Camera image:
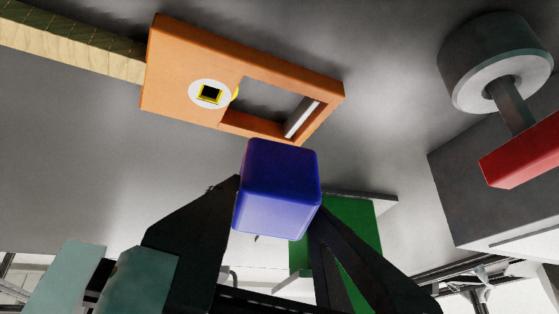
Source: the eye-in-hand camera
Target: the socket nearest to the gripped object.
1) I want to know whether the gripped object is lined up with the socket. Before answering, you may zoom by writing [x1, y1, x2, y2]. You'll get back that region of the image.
[190, 0, 460, 270]
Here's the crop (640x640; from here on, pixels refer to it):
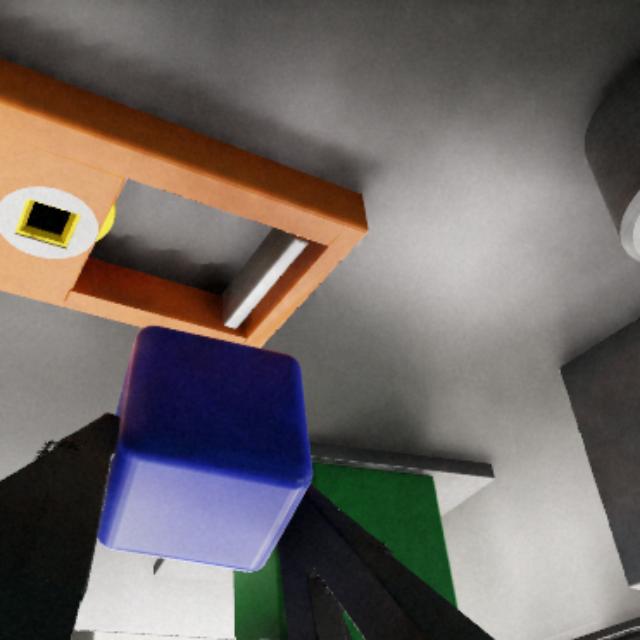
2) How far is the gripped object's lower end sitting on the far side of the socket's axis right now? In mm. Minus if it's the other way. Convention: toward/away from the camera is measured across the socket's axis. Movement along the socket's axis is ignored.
11.1
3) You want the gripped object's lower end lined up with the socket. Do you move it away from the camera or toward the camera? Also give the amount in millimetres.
11.1 mm toward
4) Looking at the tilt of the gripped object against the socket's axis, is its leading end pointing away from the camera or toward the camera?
Away
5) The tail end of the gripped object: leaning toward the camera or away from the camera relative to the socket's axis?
Toward
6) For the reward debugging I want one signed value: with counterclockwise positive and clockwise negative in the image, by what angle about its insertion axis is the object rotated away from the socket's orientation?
10°
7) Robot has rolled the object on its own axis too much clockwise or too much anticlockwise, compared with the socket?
anticlockwise
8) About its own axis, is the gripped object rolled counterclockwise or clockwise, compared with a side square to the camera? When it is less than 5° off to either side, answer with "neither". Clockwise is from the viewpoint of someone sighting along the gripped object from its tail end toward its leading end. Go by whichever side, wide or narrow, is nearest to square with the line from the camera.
Clockwise
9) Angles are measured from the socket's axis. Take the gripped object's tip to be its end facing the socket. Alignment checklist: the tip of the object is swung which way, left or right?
right
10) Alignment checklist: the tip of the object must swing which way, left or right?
left
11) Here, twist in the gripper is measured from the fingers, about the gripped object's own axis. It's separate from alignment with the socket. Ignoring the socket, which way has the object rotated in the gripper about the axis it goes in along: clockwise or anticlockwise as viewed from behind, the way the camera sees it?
anticlockwise
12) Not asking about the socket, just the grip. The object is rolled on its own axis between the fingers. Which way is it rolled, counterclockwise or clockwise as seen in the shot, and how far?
Counterclockwise, 10°
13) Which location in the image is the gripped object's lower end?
[203, 390]
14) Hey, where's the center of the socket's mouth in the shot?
[194, 269]
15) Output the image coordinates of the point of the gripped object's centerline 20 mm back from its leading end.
[201, 448]
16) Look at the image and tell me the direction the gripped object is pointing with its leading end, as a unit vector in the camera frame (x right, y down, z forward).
[0.01, -0.67, 0.74]
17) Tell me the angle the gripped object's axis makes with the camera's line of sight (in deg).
44
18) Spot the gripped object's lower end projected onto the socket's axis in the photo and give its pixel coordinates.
[194, 366]
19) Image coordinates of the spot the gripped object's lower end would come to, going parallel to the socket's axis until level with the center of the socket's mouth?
[202, 295]
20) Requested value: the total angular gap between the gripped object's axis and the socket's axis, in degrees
15
